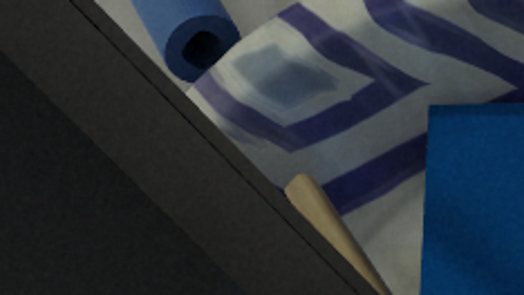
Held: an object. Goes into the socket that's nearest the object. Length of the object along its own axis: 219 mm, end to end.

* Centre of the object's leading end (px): (299, 185)
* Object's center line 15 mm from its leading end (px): (340, 247)
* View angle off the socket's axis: 41°
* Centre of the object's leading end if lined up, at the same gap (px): (288, 194)
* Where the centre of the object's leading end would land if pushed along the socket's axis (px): (213, 41)
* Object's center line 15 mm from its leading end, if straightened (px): (336, 246)
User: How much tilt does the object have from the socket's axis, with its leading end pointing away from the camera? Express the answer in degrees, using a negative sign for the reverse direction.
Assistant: -3
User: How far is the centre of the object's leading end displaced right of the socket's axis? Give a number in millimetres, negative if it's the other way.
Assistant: 2.5
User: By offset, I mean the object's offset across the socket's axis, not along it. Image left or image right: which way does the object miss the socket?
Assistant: Image right
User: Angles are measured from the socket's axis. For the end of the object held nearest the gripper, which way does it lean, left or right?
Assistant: right
